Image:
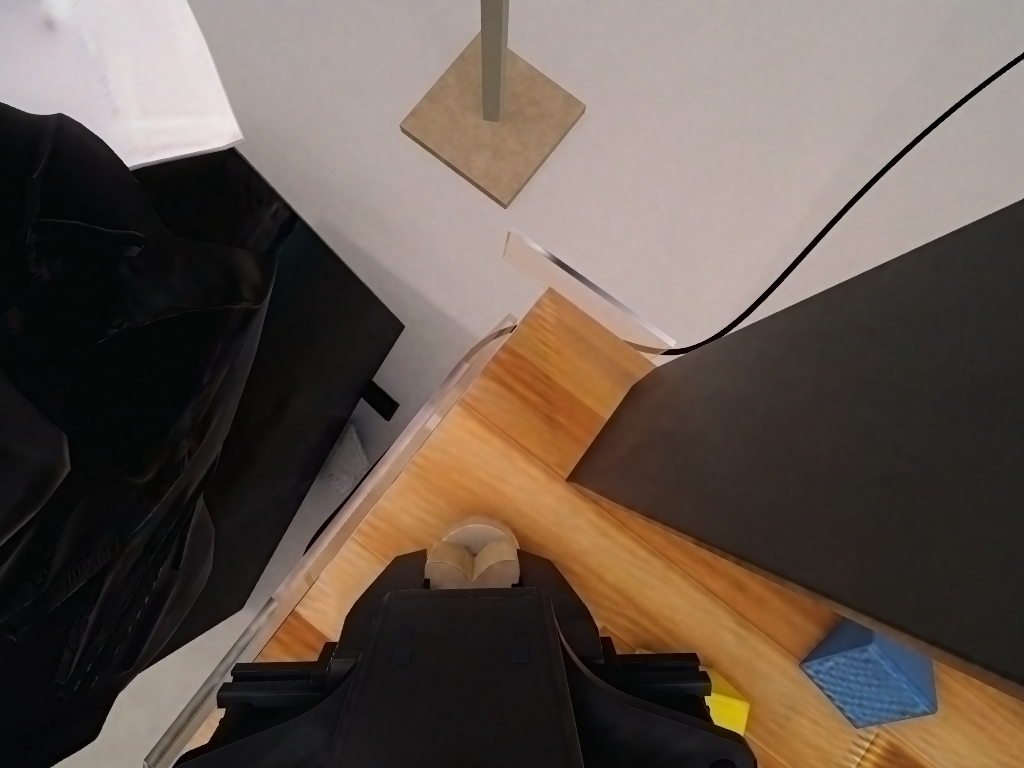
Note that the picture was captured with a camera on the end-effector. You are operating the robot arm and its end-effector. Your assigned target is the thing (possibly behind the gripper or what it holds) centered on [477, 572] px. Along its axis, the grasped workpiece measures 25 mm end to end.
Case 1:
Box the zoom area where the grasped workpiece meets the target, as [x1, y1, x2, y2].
[390, 440, 600, 650]
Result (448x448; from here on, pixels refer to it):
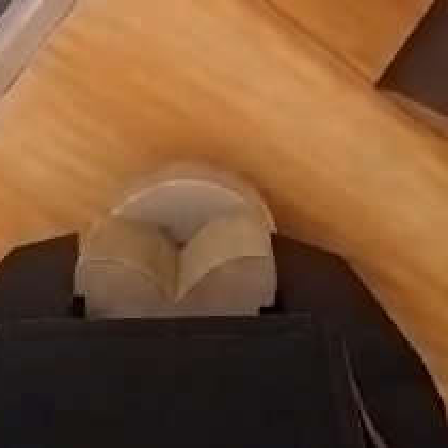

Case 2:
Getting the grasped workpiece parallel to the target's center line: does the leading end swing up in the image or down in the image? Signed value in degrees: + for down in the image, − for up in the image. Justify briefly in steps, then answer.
Leading end at [181, 301]
10 mm back along its center line: [179, 323]
If it were straight, that would be at [179, 318]
The difference has a component of 5.1 px down in the image
At about 7.92 px/mm, that's 5.1 / 7.92 = 0.6 mm
Its rear end leans asin(0.6 / 10) = 3° that way, so its leading end points up in the image
Answer: +3

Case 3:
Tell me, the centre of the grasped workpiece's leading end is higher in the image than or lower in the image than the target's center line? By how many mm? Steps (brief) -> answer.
Leading end at [181, 301], target at [185, 282]
Gap along the axis ≈ 3.7 mm
Pushed straight on, it lands at [181, 296]
Its miss has a component of 13.2 px down in the image
Scale that way ≈ 7.29 px/mm
Offset = 13.2 / 7.29 = 1.8 mm
Answer: lower, 1.8 mm

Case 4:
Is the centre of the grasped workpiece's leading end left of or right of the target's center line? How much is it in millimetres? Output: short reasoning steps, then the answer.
Leading end at [181, 301], target at [185, 282]
Gap along the axis ≈ 3.7 mm
Pushed straight on, it lands at [181, 296]
Its miss has a component of 3.7 px left
Scale that way ≈ 7.07 px/mm
Offset = 3.7 / 7.07 = 0.5 mm
Answer: left, 0.5 mm
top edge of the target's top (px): [186, 178]
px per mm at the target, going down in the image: 7.3
